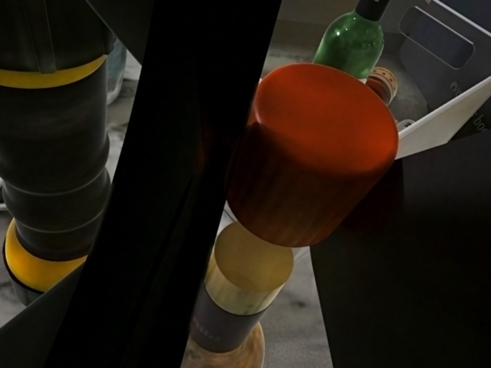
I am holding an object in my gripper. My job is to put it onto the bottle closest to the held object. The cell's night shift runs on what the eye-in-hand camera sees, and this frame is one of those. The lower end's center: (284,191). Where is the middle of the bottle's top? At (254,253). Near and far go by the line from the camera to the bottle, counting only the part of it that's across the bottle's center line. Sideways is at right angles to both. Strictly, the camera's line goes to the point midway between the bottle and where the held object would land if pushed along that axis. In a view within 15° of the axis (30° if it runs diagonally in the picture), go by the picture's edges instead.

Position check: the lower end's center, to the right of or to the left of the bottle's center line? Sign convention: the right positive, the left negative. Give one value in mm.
-0.5

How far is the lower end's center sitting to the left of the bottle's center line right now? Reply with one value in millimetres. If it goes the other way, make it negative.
0.5

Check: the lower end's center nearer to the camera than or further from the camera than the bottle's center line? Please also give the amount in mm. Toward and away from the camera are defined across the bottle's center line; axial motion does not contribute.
Nearer, 2.3 mm

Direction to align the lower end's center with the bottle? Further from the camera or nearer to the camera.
Further

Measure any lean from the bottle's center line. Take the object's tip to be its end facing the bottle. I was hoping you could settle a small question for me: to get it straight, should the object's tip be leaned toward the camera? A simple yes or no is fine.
Yes
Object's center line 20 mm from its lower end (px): (325,121)
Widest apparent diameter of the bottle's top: 82 px
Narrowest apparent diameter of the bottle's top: 70 px
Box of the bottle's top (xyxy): [214, 219, 293, 292]
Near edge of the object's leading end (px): (259,239)
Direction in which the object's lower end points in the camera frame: [-0.23, 0.54, 0.81]
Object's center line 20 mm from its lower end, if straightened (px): (324,113)
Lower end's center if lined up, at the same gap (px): (290,185)
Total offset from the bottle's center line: 2.4 mm
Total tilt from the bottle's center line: 5 deg
